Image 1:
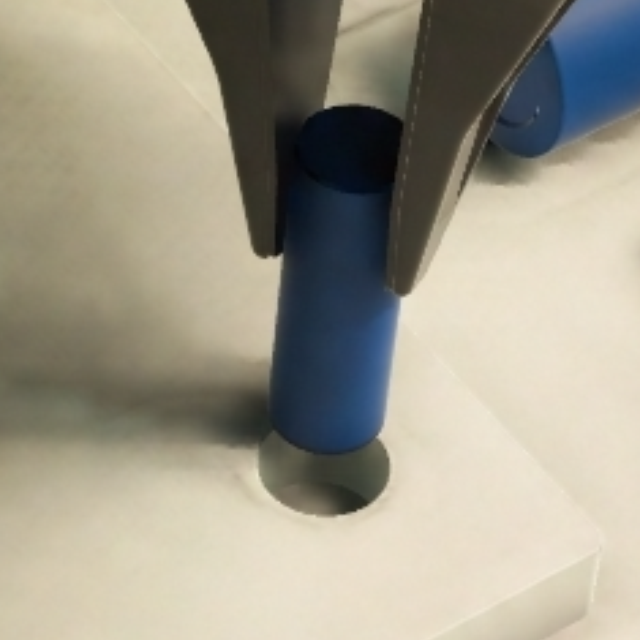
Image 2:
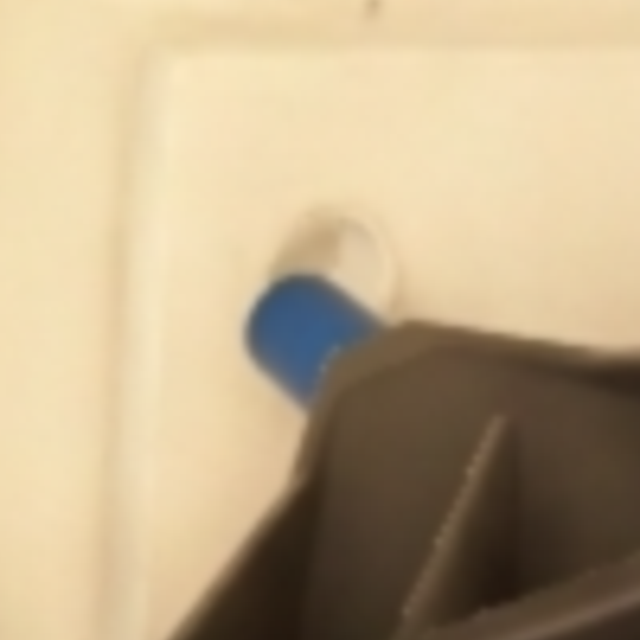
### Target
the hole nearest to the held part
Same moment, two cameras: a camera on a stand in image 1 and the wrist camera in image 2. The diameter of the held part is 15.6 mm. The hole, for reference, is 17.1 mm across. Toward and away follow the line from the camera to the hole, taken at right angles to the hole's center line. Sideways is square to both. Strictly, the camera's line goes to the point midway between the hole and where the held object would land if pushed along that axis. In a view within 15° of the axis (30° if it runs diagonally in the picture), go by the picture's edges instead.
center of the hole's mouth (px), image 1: [323, 464]
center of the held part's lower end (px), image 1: [326, 412]
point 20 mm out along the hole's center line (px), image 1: [332, 362]
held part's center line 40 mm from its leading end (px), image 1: [351, 198]
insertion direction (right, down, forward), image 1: [-0.06, 0.66, 0.75]
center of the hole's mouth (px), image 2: [327, 278]
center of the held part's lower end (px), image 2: [298, 327]
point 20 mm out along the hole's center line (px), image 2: [393, 326]
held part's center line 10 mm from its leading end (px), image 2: [327, 352]
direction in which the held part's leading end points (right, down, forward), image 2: [-0.39, -0.23, 0.89]
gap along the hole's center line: 1.6 mm
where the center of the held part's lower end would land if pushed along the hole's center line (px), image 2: [293, 323]
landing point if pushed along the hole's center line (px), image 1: [325, 420]
